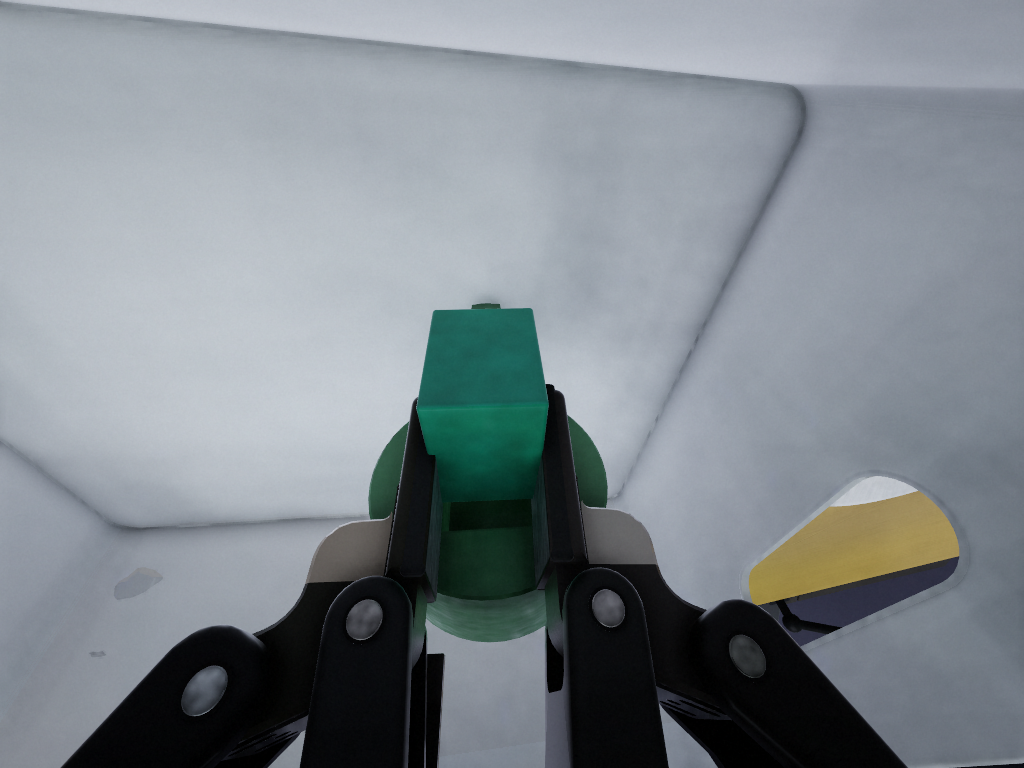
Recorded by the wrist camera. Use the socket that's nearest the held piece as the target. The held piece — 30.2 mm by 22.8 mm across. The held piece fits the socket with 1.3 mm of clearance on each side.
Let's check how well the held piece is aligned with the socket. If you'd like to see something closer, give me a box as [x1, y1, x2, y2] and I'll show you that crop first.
[330, 300, 660, 630]
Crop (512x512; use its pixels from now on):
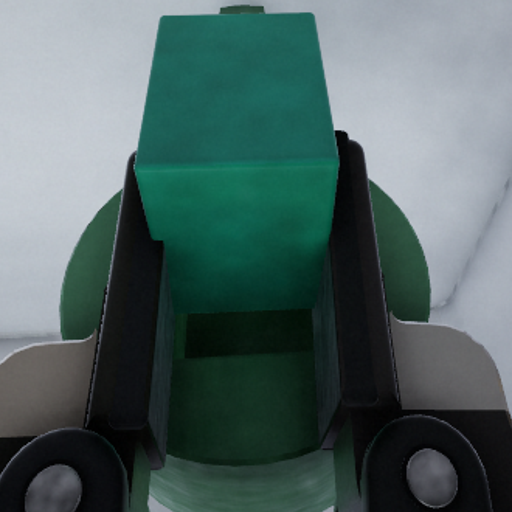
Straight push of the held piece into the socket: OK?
Yes. It's lined up and straight, so guide it straight in.
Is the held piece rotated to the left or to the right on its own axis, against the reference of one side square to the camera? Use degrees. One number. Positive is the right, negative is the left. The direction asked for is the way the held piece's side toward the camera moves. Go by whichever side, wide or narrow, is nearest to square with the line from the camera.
-2
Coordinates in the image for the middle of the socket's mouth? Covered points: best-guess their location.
(246, 265)
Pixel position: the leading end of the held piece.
(245, 229)
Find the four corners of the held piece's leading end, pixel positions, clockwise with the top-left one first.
(182, 164), (305, 160), (322, 309), (169, 316)
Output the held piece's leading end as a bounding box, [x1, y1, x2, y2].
[169, 160, 322, 316]
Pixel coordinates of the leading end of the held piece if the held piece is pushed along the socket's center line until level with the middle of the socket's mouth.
(247, 261)
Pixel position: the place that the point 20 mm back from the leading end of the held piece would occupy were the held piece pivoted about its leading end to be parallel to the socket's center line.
(239, 143)
